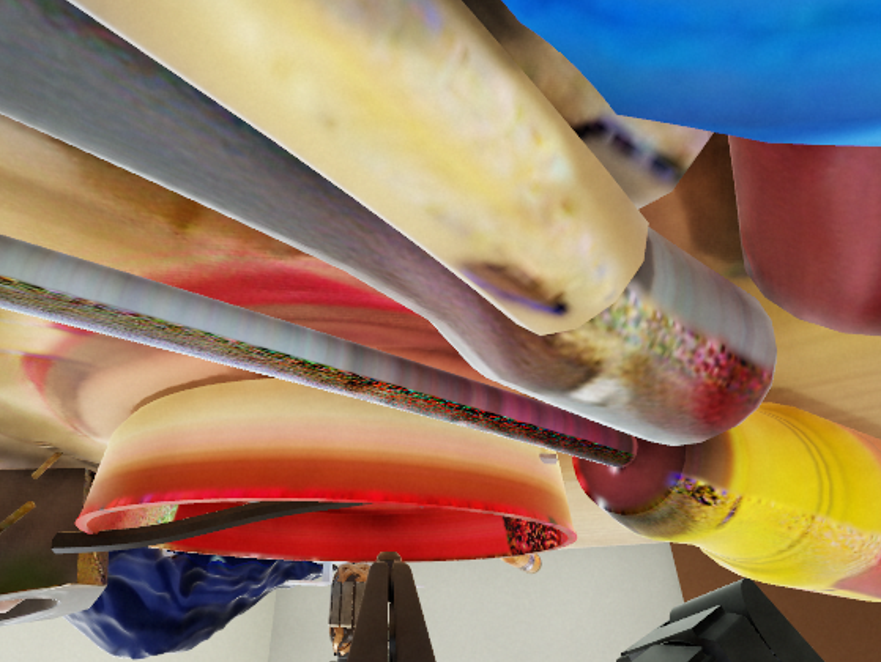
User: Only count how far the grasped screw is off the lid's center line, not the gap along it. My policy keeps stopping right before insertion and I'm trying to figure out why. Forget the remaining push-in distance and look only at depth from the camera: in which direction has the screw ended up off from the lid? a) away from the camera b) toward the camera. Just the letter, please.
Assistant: b

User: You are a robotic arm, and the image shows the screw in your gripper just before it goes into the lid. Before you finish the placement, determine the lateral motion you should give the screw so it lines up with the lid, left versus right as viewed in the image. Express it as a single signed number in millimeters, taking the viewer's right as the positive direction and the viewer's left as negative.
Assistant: -11.9 mm

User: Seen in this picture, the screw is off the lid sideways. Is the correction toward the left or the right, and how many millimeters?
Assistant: Toward the left, 11.9 mm
